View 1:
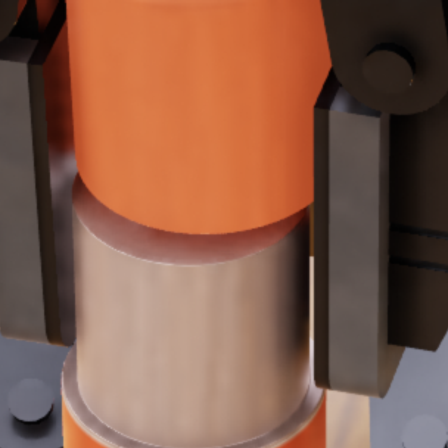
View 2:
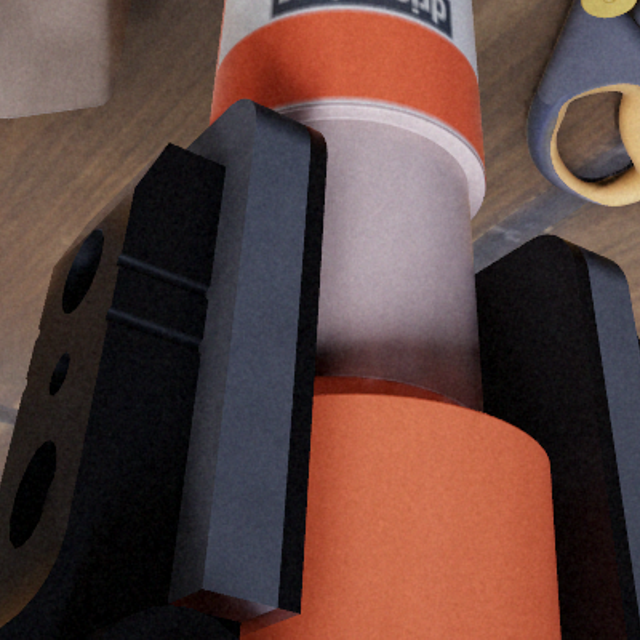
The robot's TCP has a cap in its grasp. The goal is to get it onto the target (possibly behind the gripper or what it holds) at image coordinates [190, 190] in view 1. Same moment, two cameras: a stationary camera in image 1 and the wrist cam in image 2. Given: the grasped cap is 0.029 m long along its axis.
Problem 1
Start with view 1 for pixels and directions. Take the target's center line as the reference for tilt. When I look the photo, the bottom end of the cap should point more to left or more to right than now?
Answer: left
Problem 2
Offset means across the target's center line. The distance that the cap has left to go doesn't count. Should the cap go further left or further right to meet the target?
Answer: left
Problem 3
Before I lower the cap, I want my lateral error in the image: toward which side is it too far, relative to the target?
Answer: The right.
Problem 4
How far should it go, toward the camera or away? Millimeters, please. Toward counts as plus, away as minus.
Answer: +3.1 mm
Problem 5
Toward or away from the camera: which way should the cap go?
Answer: Toward the camera
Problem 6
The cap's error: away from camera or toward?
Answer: Away from the camera.
